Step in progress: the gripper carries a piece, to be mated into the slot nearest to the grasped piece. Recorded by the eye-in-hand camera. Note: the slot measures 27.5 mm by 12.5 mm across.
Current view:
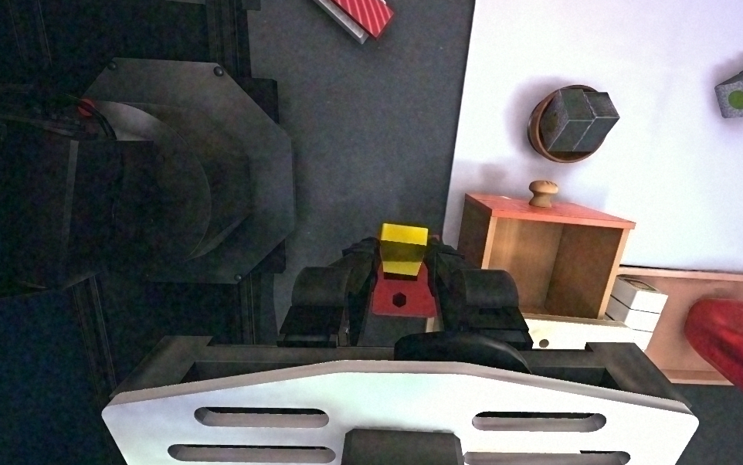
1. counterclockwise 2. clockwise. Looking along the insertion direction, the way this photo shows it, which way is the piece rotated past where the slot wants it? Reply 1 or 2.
2
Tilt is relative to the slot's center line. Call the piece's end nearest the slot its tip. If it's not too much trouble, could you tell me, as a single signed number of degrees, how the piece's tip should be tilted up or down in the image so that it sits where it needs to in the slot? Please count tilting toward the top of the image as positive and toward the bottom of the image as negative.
+4°
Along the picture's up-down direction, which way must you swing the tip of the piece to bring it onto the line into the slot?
Upward
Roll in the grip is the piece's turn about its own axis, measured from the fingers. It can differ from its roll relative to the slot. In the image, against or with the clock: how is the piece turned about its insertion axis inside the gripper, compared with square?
with the clock
